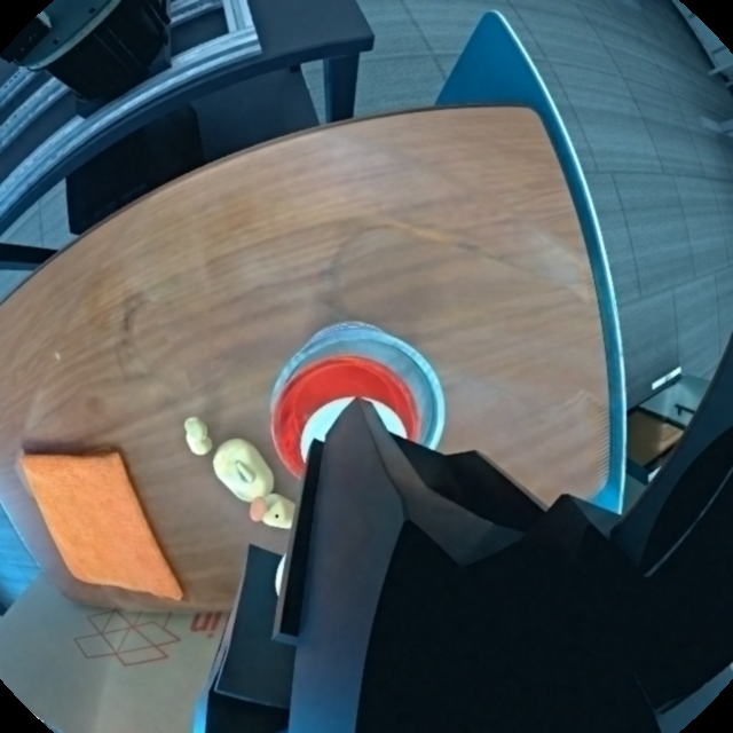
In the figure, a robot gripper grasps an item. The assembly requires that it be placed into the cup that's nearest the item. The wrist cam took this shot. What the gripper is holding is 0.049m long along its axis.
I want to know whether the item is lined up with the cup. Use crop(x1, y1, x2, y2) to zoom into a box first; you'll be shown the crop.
crop(230, 270, 510, 550)
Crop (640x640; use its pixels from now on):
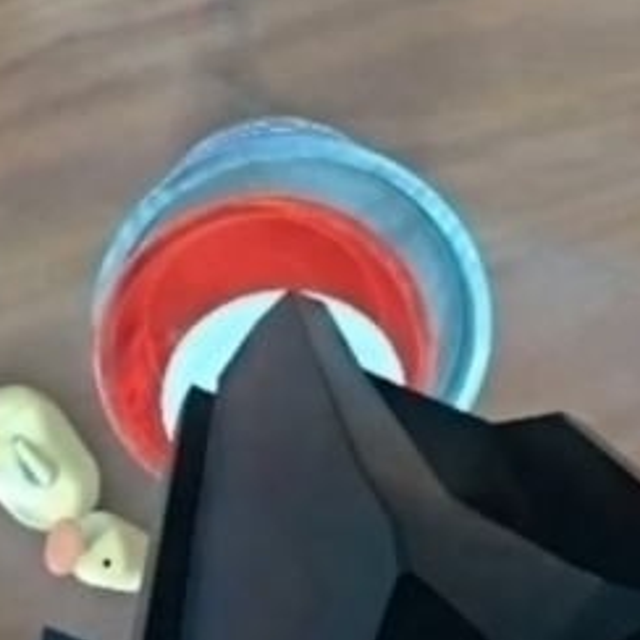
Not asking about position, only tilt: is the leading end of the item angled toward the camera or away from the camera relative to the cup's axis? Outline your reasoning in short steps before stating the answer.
If it were straight, the item would be seen about 24° from end-on
It's seen about 30° from end-on
Its tail end leans 30 - 24 = 6° away from the camera, so its leading end points toward the camera
So: toward
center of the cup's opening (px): [266, 369]
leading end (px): [284, 400]
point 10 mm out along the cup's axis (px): [268, 399]
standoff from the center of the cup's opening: 11.9 mm
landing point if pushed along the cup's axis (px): [279, 364]
